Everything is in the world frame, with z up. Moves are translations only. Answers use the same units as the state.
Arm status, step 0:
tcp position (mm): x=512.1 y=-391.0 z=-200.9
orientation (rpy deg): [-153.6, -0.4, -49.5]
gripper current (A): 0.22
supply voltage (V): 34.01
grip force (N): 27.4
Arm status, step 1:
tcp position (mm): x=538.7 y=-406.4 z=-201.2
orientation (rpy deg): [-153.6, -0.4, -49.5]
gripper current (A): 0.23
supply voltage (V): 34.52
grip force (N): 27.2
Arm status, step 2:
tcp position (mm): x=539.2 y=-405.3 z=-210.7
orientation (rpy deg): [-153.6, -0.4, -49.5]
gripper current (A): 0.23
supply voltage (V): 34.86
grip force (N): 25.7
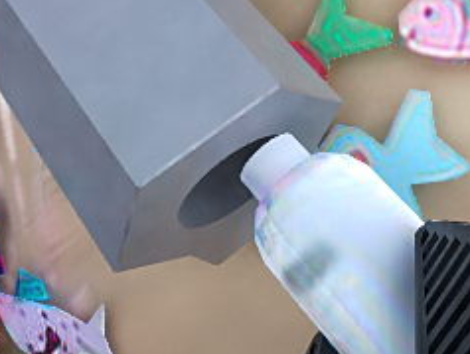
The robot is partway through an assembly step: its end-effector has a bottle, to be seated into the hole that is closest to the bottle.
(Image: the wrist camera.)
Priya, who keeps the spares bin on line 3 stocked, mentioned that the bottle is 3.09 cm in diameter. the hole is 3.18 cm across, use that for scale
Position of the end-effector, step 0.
x=512.1 y=-391.0 z=-200.9
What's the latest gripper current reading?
0.23 A
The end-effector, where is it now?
x=539.2 y=-405.3 z=-210.7
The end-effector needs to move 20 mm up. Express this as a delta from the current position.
x=0.0 y=0.0 z=20.0
